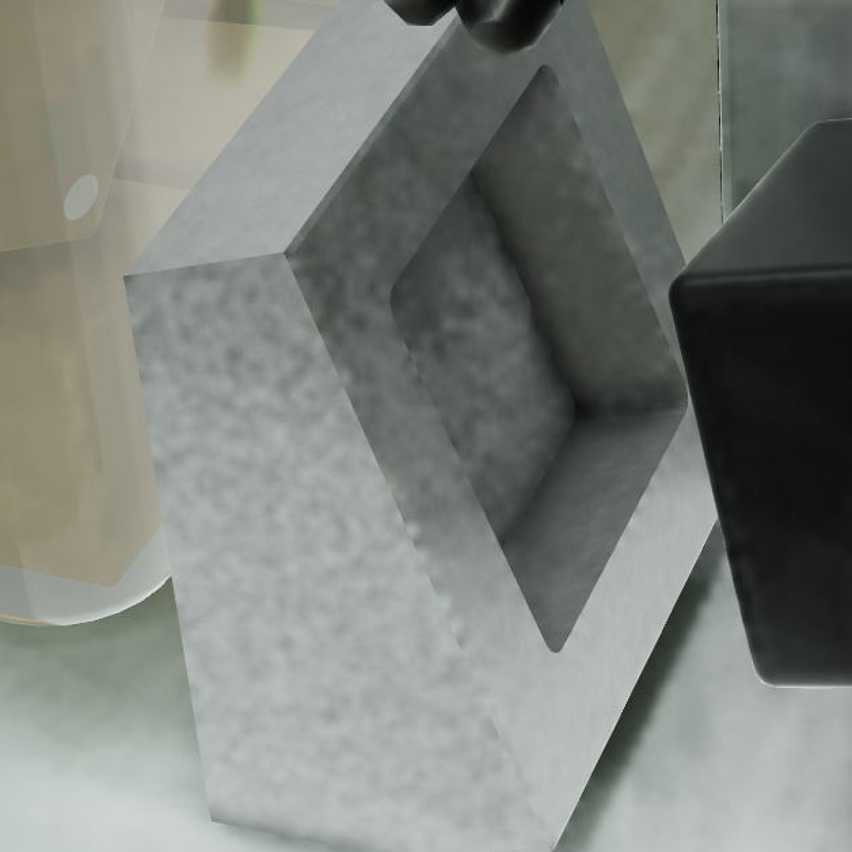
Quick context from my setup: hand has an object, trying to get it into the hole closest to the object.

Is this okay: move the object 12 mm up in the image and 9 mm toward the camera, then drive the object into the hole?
Not yet. Tilt the object's rear end 4° up in the image and 3° toward the camera, pivoting on its leading end. Twist it 10° counterclockwise, as seen from its rear end. Then make that move, and push it straight in.

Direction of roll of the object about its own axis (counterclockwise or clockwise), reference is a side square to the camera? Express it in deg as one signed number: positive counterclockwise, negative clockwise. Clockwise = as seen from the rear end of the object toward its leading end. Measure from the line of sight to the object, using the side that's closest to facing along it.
23

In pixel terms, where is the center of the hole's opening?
(551, 353)

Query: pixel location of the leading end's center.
(778, 397)

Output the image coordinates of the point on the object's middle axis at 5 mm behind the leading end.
(807, 396)

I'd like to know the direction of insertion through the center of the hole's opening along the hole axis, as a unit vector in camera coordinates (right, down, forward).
[-0.86, 0.10, 0.49]

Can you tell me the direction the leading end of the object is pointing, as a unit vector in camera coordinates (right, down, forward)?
[-0.89, 0.04, 0.45]

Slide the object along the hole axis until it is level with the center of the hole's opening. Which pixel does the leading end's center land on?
(583, 419)

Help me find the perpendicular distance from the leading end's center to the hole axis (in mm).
15 mm
